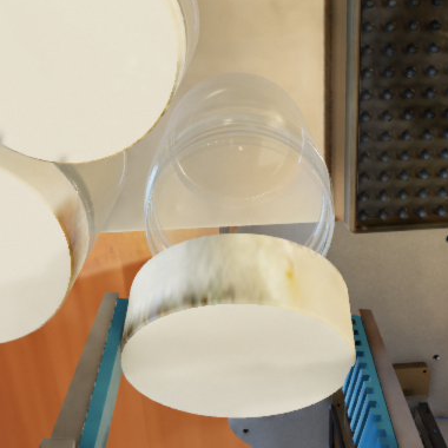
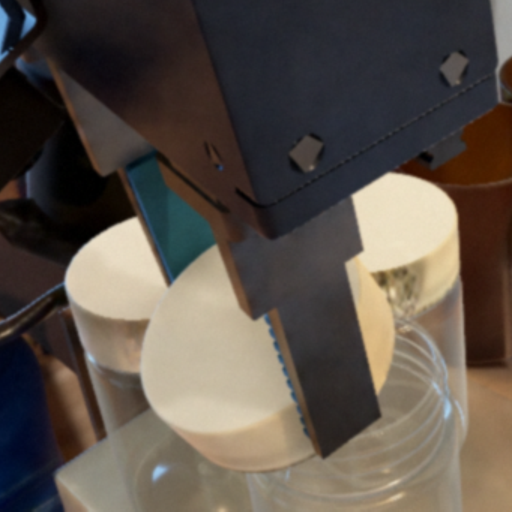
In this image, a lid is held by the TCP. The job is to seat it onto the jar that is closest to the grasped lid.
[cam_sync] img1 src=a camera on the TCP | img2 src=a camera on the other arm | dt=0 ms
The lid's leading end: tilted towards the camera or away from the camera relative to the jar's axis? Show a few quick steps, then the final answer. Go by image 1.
If it were straight, the lid would be seen about 32° from end-on
It's seen about 56° from end-on
Its rear end leans 56 - 32 = 24° away from the camera, so its leading end points towards the camera
So: towards
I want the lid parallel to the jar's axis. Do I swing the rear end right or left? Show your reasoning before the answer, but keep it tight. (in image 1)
Leading end at (240, 303)
20 mm back along its center line: (238, 367)
If it were straight, that would be at (241, 345)
The difference has a component of 3.4 px left
At about 3.91 px/mm, that's 3.4 / 3.91 = 0.9 mm
Its rear end leans asin(0.9 / 20) = 3° that way, so its leading end points right
So: right
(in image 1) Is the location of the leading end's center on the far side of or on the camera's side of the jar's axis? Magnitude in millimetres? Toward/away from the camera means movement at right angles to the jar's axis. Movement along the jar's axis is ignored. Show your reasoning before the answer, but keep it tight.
Image 1: leading end at (240, 303), jar at (240, 228)
Image 2: leading end at (285, 360), jar at (340, 367)
Let g be the gap along the axis, d the offset away from image 1's camera, and s the offset to the right in image 1
s ≈ -0.7 mm
In image 1 it looks 21.2 mm out along the axis: 0.42 g + 0.91 d = 21.2
In image 2 it looks 3.8 mm out along the axis: 0.75 g - 0.4 d - 0.53 s = 3.8
Solving: g = 13.6 mm, d = 17.0 mm
So: 17.0 mm to the far side
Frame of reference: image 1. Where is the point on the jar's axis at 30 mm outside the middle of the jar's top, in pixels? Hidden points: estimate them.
(242, 279)
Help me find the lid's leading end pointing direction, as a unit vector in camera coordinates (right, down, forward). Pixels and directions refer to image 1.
[-0.03, -0.73, 0.68]
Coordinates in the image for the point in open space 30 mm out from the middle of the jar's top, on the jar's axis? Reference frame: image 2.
(329, 280)
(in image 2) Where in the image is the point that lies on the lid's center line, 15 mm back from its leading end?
(258, 330)
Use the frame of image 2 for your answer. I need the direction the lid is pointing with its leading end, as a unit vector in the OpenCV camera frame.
[0.38, 0.64, 0.66]
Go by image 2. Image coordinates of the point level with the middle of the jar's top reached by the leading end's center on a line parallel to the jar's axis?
(292, 400)
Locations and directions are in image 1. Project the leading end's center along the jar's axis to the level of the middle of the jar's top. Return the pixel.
(239, 279)
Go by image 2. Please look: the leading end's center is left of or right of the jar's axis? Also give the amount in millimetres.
14.2 mm left
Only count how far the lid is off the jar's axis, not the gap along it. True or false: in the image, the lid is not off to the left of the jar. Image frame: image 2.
False
